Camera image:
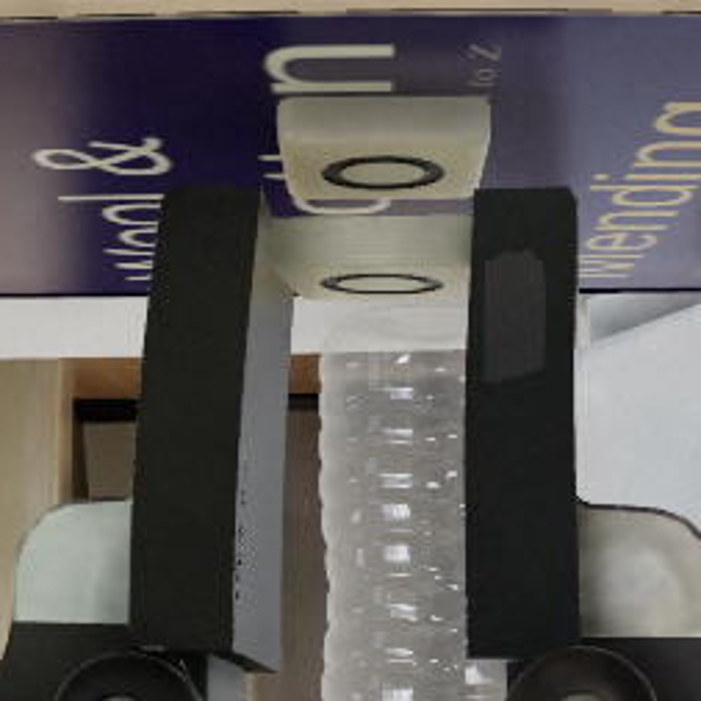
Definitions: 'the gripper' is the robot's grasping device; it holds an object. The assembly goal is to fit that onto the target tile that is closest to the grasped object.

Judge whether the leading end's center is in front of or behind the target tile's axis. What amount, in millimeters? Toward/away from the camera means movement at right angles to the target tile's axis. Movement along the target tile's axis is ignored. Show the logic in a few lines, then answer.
Leading end at (383, 238), target tile at (383, 173)
Gap along the axis ≈ 6.5 mm
Pushed straight on, it lands at (382, 172)
Its miss has a component of 0.6 px toward the viewer
Scale that way ≈ 3.12 px/mm
Offset = 0.6 / 3.12 = 0.2 mm
Final answer: in front, 0.2 mm

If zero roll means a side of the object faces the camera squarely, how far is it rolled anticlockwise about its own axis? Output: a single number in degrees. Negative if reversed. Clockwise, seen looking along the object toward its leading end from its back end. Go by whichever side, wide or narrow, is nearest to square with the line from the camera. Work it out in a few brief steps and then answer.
Across its leading end, its midline runs from (282, 240) to (485, 237)
Square to the camera, that would run from (280, 237) to (485, 240)
So it's rolled about 8° anticlockwise
Final answer: 8

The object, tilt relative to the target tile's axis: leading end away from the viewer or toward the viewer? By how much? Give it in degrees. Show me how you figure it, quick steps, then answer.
If it were straight, the object would be seen about 75° from end-on
It's seen about 78° from end-on
Its back end leans 78 - 75 = 3° away from the viewer, so its leading end points toward the viewer
Final answer: toward, 3°

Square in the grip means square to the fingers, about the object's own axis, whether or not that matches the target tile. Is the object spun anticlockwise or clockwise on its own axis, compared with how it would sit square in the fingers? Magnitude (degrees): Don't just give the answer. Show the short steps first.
Across its leading end, its midline runs from (282, 240) to (485, 237)
Square in the fingers, that would run from (282, 239) to (485, 238)
So it's rolled about 2° anticlockwise
Final answer: anticlockwise, 2°

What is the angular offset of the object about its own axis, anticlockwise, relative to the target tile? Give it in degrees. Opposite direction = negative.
8

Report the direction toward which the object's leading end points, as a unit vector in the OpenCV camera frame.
[0.01, -0.98, 0.20]

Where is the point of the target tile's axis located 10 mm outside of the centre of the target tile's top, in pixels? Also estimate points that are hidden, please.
(384, 275)

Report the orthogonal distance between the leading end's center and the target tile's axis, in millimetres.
0.2 mm
